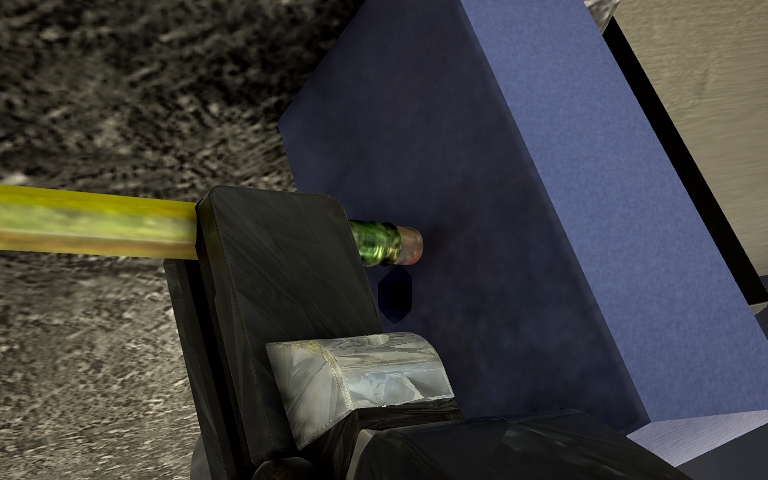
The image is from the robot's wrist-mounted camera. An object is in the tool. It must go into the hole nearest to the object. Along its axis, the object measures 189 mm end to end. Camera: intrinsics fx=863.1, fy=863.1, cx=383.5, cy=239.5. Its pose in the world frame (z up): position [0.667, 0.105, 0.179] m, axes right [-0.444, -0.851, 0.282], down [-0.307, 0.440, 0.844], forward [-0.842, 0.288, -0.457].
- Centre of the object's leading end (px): x=413, y=246
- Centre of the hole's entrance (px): x=394, y=292
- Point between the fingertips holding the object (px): x=250, y=221
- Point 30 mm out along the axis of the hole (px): x=241, y=288
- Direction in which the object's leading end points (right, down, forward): [0.79, 0.06, 0.61]
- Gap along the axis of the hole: 2.9 mm
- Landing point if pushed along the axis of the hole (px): x=426, y=247
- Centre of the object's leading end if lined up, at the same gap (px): x=381, y=292
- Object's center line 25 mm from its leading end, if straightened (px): x=283, y=237

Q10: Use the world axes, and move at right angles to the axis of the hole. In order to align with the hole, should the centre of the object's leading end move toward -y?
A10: No

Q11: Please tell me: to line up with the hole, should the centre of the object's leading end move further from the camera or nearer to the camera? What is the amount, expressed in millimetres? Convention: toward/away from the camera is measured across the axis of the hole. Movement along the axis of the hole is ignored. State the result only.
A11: 8.2 mm further

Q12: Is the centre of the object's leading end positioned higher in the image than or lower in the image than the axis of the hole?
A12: Higher

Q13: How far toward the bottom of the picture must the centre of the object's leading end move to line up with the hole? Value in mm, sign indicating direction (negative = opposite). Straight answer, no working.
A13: 8.0

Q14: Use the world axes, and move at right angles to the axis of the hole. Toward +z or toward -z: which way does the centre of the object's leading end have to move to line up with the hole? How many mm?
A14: 2.4 mm +z

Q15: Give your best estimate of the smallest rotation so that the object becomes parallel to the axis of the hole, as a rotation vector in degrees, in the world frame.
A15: [0, 0, 0]

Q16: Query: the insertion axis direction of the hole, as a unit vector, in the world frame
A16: [-0.88, -0.48, 0.00]

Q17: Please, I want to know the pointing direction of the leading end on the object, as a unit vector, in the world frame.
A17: [-0.88, -0.47, -0.01]

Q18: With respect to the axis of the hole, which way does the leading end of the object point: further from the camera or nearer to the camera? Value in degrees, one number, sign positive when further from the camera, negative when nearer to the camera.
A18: 1
